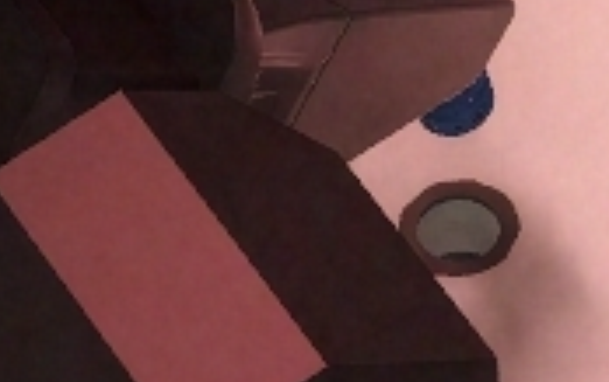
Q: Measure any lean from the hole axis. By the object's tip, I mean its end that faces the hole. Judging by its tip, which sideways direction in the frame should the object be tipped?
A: Left

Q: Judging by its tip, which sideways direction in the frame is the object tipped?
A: Right
